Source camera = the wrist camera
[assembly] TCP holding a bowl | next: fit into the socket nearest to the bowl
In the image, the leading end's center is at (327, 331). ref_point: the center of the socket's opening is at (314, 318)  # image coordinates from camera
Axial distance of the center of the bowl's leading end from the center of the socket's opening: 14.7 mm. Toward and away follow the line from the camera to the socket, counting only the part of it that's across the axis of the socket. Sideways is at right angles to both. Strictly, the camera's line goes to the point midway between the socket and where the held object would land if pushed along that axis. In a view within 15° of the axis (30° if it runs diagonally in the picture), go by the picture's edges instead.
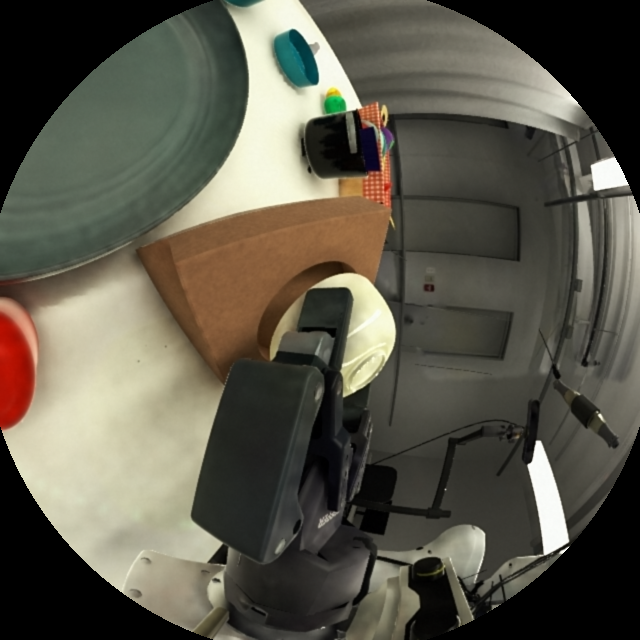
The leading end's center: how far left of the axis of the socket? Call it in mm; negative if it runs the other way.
-0.4
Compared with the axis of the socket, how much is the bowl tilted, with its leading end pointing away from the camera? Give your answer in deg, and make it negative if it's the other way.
4
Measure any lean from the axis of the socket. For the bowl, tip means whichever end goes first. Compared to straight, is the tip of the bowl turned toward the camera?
No
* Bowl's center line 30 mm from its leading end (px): (359, 363)
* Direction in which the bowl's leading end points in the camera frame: [-0.57, -0.57, 0.59]
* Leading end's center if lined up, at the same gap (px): (327, 332)
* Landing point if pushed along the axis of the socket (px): (314, 317)
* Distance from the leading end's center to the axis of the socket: 0.5 mm
